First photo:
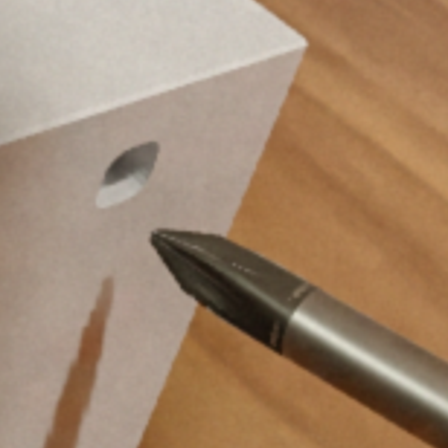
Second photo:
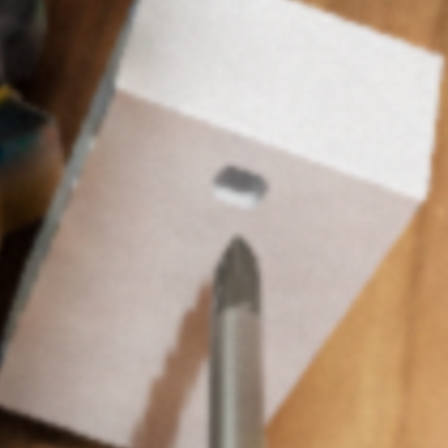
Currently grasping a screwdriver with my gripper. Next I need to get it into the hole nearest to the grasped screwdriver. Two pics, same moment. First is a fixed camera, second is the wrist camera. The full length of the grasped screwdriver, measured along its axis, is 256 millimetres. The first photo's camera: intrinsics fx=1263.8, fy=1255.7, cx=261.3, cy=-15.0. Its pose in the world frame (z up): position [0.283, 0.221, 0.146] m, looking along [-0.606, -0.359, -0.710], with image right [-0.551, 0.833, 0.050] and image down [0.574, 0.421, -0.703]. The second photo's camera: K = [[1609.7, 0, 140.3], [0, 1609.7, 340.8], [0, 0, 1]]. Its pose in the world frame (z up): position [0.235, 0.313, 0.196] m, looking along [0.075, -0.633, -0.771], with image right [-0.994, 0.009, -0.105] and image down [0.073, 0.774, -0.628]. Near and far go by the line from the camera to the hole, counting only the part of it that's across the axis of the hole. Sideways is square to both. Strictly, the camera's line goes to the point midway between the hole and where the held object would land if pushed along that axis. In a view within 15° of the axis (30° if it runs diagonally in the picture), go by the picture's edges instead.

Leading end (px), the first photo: [153, 234]
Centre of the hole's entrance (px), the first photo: [128, 174]
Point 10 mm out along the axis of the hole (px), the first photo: [213, 251]
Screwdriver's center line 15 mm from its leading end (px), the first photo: [302, 323]
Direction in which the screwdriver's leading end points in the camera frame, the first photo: [-0.81, -0.37, 0.46]
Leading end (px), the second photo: [236, 237]
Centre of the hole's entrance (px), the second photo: [239, 187]
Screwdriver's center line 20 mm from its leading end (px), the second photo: [236, 359]
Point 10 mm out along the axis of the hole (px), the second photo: [225, 251]
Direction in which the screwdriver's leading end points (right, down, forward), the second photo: [0.04, -0.71, 0.71]
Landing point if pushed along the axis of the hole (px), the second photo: [240, 218]
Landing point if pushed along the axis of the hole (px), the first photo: [129, 212]

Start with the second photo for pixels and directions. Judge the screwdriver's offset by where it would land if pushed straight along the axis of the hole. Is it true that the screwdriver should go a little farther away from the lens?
No

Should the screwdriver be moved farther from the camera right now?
No

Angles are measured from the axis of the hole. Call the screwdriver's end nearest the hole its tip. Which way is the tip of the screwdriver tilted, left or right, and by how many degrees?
Left, 8 degrees

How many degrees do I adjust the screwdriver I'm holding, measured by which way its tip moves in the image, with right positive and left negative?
8°

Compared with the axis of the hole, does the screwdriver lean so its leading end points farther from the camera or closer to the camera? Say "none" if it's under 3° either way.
Farther
